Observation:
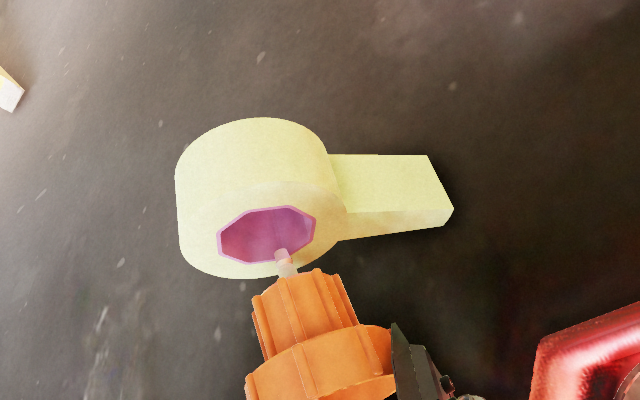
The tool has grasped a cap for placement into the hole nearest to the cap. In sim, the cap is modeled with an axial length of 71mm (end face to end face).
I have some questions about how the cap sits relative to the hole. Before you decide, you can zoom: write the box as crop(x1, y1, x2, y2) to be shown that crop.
crop(120, 120, 400, 400)
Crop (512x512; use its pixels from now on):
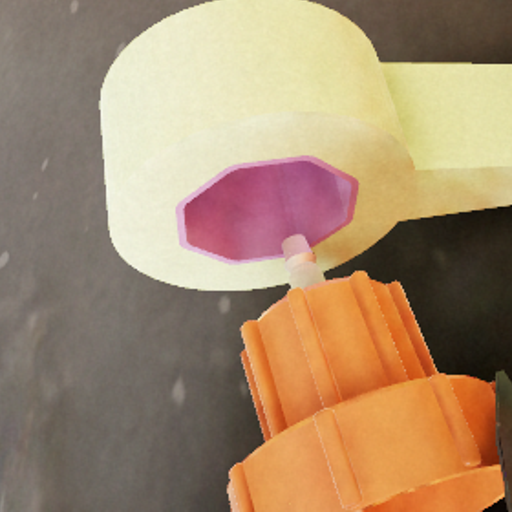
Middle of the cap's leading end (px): [293, 241]
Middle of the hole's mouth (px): [268, 214]
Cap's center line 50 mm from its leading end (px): [359, 431]
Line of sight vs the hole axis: 57°
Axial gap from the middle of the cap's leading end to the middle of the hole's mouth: 5 mm
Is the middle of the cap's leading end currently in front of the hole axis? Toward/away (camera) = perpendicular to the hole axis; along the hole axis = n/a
No
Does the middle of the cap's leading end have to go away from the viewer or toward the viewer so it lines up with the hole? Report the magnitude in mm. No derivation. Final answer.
Toward, 7 mm
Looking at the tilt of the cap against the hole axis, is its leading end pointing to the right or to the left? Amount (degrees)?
Left, 6°
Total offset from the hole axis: 9 mm
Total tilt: 6°
